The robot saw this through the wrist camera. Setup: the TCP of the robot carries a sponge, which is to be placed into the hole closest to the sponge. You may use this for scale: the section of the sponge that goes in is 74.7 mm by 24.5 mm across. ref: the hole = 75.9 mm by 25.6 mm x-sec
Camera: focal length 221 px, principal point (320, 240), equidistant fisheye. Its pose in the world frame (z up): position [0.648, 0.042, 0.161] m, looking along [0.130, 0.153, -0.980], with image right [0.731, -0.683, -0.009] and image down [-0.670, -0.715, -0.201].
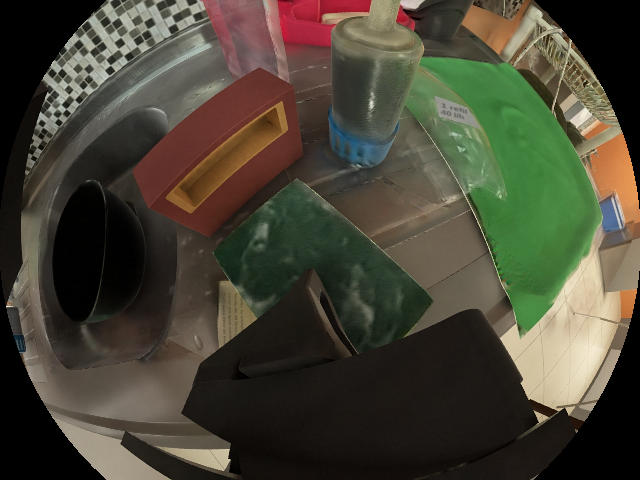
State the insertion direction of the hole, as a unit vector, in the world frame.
[-0.01, 1.00, 0.00]
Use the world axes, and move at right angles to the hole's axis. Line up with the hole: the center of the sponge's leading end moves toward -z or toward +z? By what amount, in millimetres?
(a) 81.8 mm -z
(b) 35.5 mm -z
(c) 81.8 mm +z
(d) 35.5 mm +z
d
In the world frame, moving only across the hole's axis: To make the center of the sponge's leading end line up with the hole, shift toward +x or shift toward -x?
+x
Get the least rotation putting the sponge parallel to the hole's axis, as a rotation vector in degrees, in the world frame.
[13, 0, 0]
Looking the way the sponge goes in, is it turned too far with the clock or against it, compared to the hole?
With it
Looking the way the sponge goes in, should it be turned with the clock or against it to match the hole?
Against it
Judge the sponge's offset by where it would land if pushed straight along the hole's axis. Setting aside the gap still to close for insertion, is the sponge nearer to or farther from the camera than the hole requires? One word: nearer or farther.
farther
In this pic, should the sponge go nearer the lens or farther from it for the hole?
Nearer
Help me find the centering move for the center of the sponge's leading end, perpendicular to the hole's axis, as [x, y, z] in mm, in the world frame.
[12.1, 0.1, 35.5]
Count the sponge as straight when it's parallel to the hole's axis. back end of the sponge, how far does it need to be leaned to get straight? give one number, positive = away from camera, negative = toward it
+13°
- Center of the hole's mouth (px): (230, 157)
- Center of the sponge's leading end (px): (259, 220)
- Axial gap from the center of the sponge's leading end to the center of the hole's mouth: 29.1 mm
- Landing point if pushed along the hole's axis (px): (235, 193)
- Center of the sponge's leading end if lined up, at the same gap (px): (258, 187)
